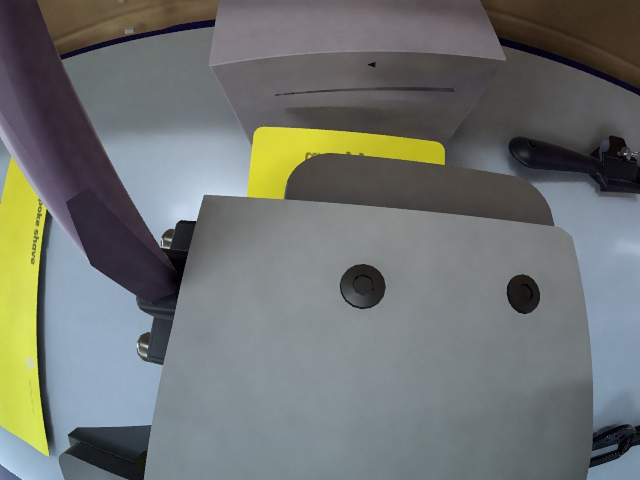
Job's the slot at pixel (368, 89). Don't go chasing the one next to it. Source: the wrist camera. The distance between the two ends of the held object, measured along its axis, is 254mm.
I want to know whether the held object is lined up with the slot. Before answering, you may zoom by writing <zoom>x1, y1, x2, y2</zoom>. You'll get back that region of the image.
<zoom>180, 40, 540, 400</zoom>
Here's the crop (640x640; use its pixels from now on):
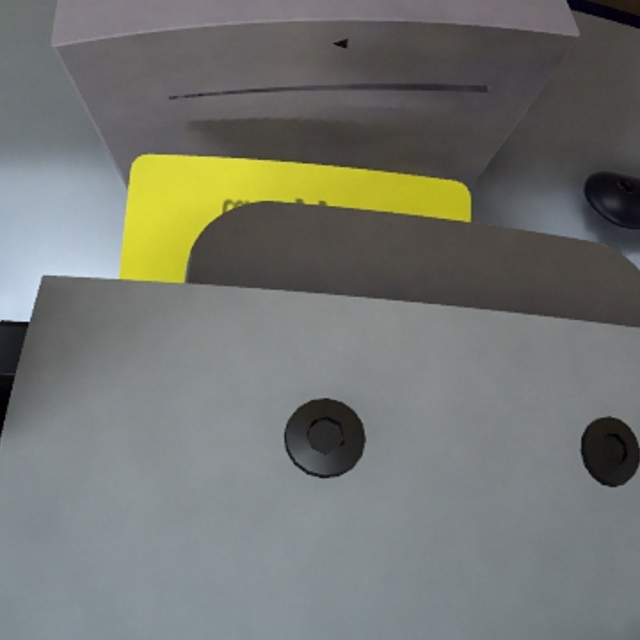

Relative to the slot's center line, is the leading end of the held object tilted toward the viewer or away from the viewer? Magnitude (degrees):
9 degrees toward

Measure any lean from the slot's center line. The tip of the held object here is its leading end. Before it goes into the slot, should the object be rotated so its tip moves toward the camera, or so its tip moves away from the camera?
It should be rotated so its tip moves away from the camera.

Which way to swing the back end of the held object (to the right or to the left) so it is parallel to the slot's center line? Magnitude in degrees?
10 degrees right

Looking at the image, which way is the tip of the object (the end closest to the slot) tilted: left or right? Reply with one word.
right

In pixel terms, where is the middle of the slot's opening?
(335, 88)

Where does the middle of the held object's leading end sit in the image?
(303, 163)

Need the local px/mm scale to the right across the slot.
4.3

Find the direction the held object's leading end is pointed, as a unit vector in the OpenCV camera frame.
[0.08, -1.00, -0.02]

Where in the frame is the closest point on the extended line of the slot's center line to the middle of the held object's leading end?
(345, 161)
